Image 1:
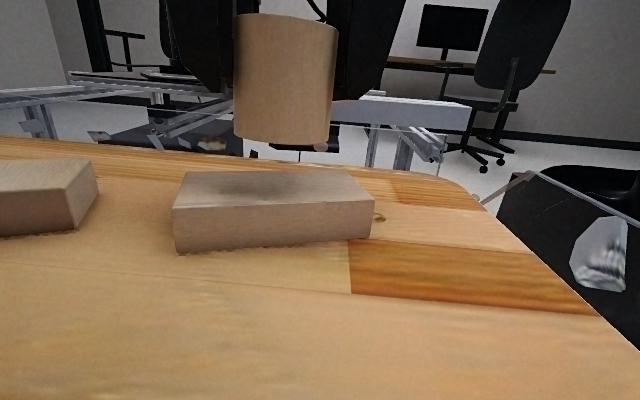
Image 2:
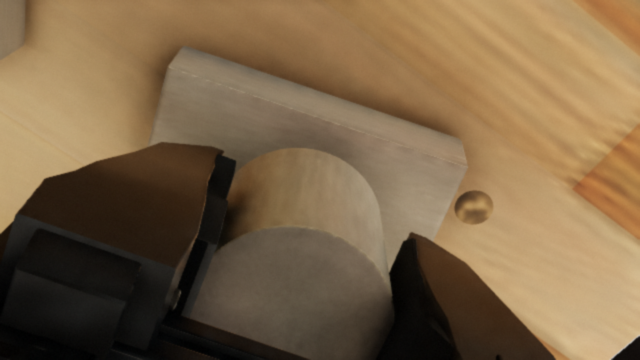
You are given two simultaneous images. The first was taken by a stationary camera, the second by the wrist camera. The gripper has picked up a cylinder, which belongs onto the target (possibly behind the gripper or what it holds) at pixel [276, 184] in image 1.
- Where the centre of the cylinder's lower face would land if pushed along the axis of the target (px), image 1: (280, 184)
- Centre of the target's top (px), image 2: (297, 183)
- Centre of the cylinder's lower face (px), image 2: (298, 224)
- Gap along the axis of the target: 16 mm
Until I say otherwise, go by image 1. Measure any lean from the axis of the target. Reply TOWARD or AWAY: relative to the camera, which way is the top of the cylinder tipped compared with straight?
AWAY
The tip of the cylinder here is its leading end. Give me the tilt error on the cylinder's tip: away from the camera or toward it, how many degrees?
Toward the camera, 4°
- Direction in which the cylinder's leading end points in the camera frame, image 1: [-0.09, 0.93, 0.35]
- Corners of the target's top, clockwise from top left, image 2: (166, 65), (469, 167), (413, 287), (132, 197)
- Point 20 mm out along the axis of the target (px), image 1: (277, 124)
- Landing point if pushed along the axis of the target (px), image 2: (305, 184)
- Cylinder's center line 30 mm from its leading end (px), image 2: (290, 318)
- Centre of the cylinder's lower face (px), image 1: (282, 135)
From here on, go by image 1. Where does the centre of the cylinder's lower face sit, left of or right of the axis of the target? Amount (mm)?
Right, 1 mm
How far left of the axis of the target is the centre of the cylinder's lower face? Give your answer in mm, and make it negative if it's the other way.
-1
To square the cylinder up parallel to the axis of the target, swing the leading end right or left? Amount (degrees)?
Right, 1 deg
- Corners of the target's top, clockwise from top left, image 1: (184, 171), (345, 169), (376, 199), (169, 208)
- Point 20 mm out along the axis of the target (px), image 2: (287, 233)
